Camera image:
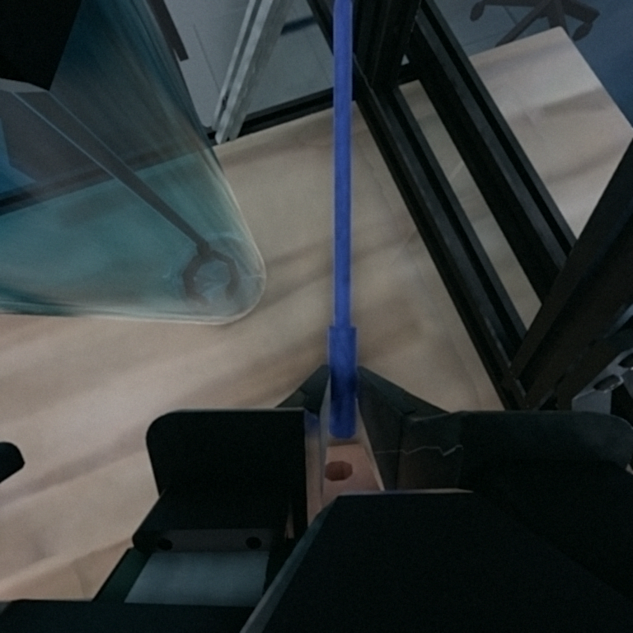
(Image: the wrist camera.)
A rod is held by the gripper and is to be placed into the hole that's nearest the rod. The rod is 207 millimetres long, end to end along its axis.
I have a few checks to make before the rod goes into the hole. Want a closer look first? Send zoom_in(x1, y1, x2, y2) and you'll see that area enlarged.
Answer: zoom_in(250, 320, 450, 520)
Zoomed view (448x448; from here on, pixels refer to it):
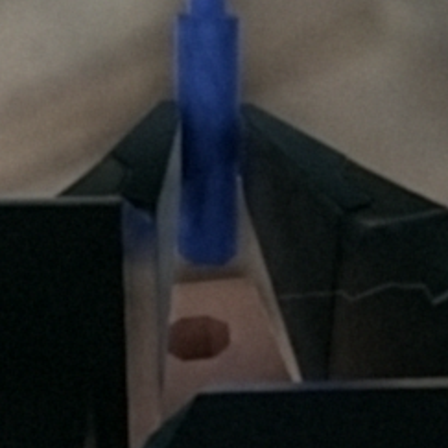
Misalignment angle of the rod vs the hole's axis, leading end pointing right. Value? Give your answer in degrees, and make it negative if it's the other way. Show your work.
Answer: Leading end at x=206, y=247
50 mm back along its center line: x=206, y=36
If it were straight, that would be at x=180, y=35
The difference has a component of 23.8 px right
At about 4.18 px/mm, that's 23.8 / 4.18 = 5.7 mm
Its back end leans asin(5.7 / 50) = 7° that way, so its leading end points left
=> -7
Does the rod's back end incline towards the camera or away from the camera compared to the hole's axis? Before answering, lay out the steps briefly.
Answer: If it were straight, the rod would be seen about 68° from end-on
It's seen about 57° from end-on
Its back end leans 68 - 57 = 11° towards the camera, so its leading end points away from the camera
=> Towards
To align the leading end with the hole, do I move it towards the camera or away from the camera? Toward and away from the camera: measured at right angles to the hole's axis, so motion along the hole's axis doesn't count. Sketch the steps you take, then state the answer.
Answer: Leading end at x=206, y=247, hole at x=196, y=336
Gap along the axis ≈ 17.0 mm
Pushed straight in, it lands at x=215, y=325
Its miss has a component of 9.1 px away from the camera
Scale that way ≈ 2.73 px/mm
Offset = 9.1 / 2.73 = 3.3 mm
=> Towards
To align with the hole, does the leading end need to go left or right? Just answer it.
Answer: Left
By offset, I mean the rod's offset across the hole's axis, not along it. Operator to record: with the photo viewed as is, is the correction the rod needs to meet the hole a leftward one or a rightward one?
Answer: Leftward
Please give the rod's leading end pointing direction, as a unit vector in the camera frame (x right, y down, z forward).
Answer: [0.01, 1.00, 0.06]
